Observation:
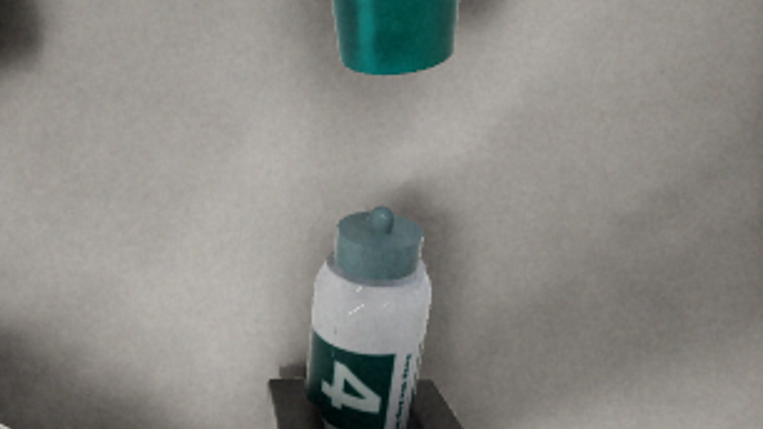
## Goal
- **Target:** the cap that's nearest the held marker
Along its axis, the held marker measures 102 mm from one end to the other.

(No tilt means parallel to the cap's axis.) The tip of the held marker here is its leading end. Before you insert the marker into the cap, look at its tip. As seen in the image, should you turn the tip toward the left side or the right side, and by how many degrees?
The left side, 8 degrees

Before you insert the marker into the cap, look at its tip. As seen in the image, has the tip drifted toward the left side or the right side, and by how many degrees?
The right side, 8 degrees

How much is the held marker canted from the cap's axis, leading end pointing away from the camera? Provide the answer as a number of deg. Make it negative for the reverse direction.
5

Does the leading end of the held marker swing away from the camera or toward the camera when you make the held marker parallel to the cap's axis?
Toward
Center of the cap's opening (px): [396, 53]
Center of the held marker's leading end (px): [382, 206]
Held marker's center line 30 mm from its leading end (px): [360, 377]
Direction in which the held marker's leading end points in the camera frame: [0.01, -0.85, -0.53]

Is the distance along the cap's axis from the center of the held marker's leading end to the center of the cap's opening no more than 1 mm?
No
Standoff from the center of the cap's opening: 0.023 m
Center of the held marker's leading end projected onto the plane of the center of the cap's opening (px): [377, 54]
